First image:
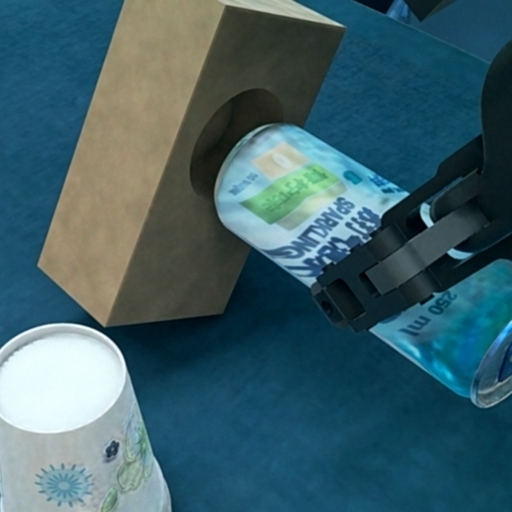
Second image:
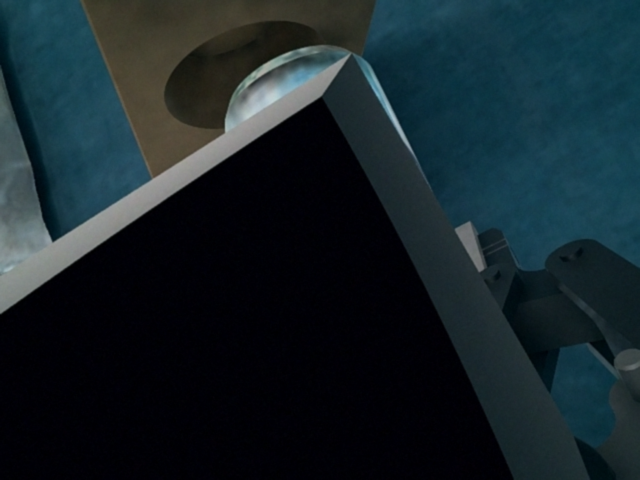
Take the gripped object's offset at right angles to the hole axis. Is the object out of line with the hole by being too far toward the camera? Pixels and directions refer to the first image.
No

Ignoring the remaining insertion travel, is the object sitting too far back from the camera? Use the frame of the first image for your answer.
Yes.

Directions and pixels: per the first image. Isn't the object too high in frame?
No

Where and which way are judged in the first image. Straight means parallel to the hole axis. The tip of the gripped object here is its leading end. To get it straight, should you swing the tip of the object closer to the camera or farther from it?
farther

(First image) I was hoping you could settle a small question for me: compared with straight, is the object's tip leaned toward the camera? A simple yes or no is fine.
Yes
